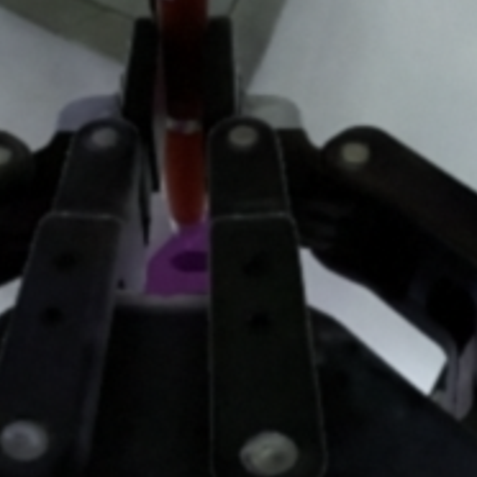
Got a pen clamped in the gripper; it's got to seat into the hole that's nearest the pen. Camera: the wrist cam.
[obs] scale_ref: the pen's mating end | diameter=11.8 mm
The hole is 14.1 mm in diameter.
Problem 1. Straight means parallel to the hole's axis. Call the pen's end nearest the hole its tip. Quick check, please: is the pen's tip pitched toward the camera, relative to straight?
No

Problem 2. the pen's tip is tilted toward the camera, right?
no

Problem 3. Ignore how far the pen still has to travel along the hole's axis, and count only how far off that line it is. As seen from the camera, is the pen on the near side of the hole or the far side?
far

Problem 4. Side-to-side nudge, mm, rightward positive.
1.9 mm

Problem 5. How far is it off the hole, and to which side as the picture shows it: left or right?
1.9 mm to the left
